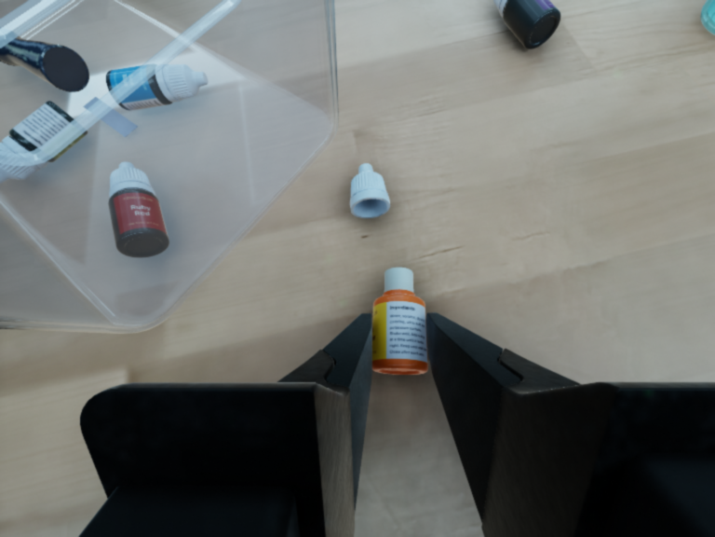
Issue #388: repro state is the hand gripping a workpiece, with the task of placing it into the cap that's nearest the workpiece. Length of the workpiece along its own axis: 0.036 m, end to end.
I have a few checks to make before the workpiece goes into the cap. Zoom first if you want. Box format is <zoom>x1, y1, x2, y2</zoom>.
<zoom>250, 160, 500, 410</zoom>
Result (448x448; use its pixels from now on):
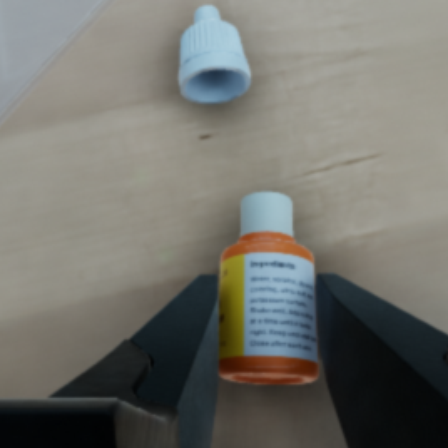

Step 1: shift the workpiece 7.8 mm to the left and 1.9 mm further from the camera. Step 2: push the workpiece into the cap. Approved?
Not yet. Swing the workpiece's back end 7 deg to the right and 6 deg further from the camera, pivoting on its leading end. Then make that move, and slide it straight in.
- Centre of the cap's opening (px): (215, 86)
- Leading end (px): (266, 202)
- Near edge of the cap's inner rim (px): (212, 69)
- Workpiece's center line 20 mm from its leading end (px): (266, 294)
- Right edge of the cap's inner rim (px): (245, 81)
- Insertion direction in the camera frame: [-0.09, -0.93, 0.35]
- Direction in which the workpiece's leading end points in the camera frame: [0.05, -0.90, 0.43]
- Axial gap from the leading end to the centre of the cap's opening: 31.1 mm
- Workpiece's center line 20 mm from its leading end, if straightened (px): (279, 296)
